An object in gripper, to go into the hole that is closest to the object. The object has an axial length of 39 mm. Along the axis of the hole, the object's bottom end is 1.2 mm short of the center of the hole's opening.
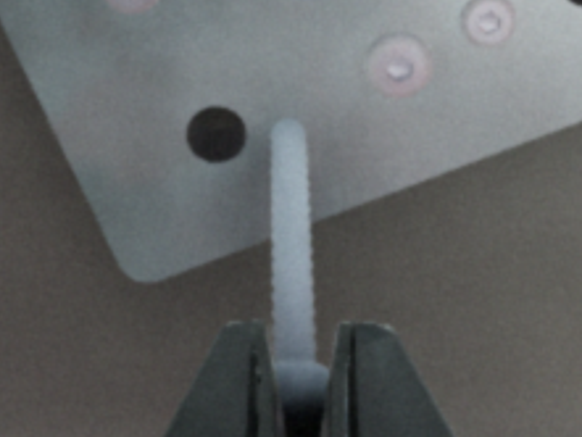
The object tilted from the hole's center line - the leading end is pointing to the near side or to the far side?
near side
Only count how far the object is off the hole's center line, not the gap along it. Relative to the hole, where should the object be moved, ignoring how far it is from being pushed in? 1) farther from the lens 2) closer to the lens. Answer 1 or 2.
1
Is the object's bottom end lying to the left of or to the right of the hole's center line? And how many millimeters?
right, 7.1 mm
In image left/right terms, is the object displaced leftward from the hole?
No
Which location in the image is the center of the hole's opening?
(216, 134)
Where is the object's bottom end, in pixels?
(288, 130)
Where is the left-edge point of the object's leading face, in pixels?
(270, 130)
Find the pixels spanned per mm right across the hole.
10.1
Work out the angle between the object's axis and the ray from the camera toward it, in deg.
35°
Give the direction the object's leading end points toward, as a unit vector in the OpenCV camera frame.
[0.00, -0.44, 0.90]
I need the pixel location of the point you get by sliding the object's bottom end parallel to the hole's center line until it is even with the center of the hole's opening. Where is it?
(287, 126)
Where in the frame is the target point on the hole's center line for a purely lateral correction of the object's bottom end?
(216, 139)
